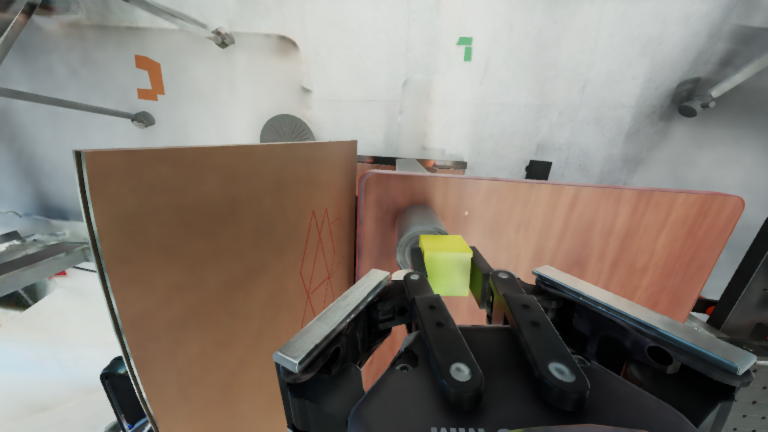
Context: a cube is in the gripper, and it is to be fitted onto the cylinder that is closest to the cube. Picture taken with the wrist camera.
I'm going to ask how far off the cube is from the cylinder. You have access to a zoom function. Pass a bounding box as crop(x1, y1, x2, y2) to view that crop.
crop(350, 150, 520, 320)
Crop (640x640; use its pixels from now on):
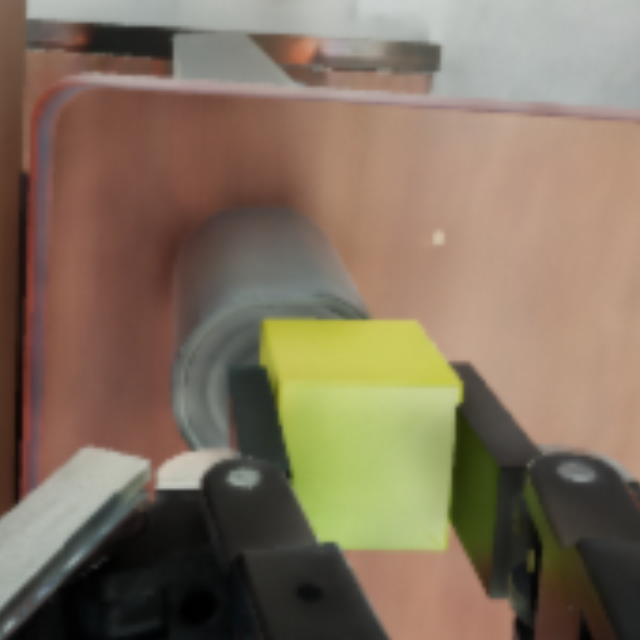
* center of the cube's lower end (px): (334, 393)
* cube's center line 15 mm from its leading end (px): (349, 429)
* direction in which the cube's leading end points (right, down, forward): [0.04, -0.27, 0.96]
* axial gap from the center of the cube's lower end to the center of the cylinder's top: 1 mm
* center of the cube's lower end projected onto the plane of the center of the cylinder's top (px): (333, 390)
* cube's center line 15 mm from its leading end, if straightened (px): (348, 432)

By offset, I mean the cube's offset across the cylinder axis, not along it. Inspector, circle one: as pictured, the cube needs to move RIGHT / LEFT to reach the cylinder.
Left

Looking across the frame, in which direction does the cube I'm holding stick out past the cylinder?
To the right.

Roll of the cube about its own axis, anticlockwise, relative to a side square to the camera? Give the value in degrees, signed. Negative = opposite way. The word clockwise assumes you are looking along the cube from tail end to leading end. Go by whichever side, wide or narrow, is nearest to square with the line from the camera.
-23.2
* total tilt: 1.9°
